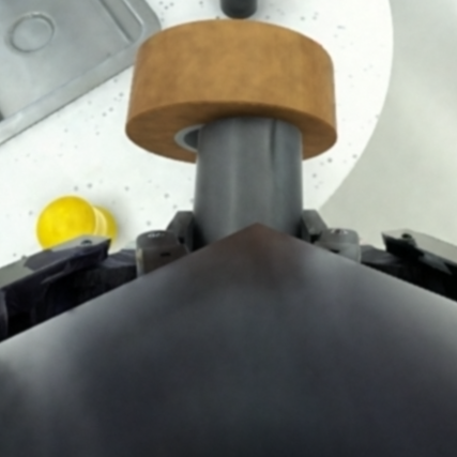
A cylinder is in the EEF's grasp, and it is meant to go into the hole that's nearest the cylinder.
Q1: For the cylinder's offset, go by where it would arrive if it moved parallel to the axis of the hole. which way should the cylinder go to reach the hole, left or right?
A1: left

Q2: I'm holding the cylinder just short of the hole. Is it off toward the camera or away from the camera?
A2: It's off toward the camera.
